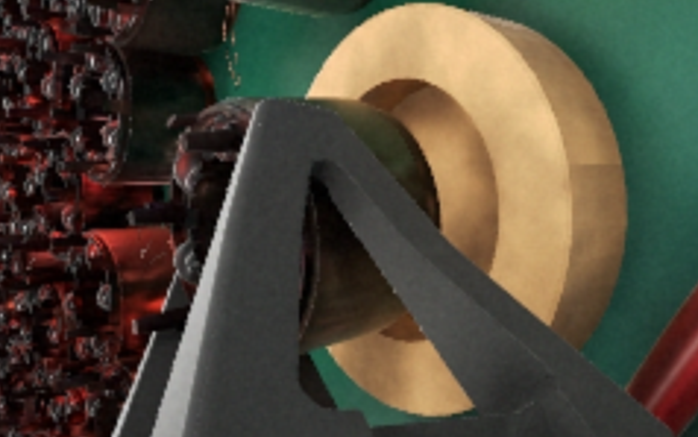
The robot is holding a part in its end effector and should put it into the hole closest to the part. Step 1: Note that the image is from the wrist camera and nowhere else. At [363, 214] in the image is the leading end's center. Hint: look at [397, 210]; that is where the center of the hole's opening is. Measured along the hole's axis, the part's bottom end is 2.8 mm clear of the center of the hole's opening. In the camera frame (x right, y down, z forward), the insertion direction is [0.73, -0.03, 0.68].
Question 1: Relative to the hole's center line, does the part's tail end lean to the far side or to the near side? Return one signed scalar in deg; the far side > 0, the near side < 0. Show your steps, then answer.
Leading end at [363, 214]
30 mm back along its center line: [238, 231]
If it were straight, that would be at [238, 220]
The difference has a component of 0.7 px to the far side
At about 2.76 px/mm, that's 0.7 / 2.76 = 0.3 mm
Its tail end leans asin(0.3 / 30) = 1° that way, so its leading end points to the near side
So: 1
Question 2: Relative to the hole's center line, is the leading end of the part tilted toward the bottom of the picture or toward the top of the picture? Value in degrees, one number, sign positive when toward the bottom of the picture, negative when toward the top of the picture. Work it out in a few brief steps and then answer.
Leading end at [363, 214]
30 mm back along its center line: [238, 231]
If it were straight, that would be at [238, 220]
The difference has a component of 11.2 px toward the bottom of the picture
At about 5.42 px/mm, that's 11.2 / 5.42 = 2.1 mm
Its tail end leans asin(2.1 / 30) = 4° that way, so its leading end points toward the top of the picture
So: -4
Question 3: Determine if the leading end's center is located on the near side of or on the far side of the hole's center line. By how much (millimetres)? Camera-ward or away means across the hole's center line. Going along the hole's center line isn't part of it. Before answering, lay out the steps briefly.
Leading end at [363, 214], hole at [397, 210]
Gap along the axis ≈ 2.8 mm
Pushed straight in, it lands at [373, 214]
Its miss has a component of 23.3 px to the far side
Scale that way ≈ 3.12 px/mm
Offset = 23.3 / 3.12 = 7.5 mm
So: 7.5 mm to the far side
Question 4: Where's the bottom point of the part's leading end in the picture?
[374, 321]
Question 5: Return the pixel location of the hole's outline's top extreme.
[391, 79]
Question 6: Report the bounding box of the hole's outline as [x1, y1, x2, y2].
[319, 78, 498, 342]
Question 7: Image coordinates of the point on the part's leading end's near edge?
[440, 211]
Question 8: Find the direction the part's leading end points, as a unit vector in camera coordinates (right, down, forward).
[0.73, -0.10, 0.68]
